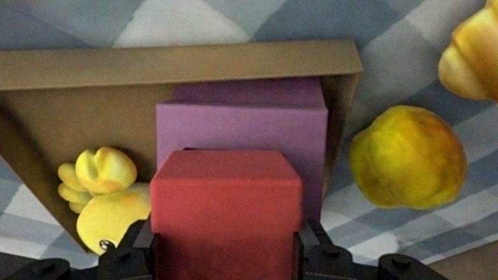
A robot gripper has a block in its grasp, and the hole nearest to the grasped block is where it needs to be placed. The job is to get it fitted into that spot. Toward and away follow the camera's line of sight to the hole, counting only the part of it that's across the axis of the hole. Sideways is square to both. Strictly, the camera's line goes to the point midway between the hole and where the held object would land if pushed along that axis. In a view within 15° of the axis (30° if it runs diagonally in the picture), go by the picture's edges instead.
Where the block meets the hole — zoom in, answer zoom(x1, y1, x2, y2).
zoom(90, 50, 320, 280)
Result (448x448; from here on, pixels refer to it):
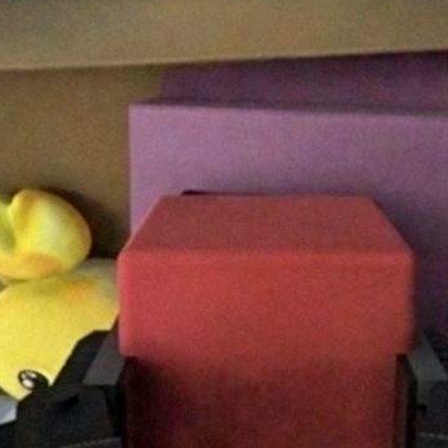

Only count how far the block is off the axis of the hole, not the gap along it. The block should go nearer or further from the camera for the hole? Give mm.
Further, 3.6 mm.

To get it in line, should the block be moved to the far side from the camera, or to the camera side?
To the far side from the camera, 3.6 mm.

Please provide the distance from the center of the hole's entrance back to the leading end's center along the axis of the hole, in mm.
15.6 mm

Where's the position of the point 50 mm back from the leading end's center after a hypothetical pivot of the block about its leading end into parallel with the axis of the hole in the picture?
(208, 400)

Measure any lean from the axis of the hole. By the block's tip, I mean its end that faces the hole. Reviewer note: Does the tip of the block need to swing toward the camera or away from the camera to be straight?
The tip needs to swing 6° toward the camera.

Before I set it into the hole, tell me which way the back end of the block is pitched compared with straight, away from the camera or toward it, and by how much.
Toward the camera by 6°

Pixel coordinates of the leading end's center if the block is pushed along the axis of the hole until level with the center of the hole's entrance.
(276, 278)

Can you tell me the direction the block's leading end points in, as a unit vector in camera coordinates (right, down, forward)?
[-0.07, -0.18, 0.98]

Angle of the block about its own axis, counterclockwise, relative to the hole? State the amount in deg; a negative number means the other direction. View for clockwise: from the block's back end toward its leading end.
0

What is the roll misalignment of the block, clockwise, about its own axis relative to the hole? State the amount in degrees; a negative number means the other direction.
0

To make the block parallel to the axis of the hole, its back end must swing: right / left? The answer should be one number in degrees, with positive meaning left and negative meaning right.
+10

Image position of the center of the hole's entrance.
(276, 293)

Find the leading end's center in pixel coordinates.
(264, 299)

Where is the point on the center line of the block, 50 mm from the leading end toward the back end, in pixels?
(267, 398)
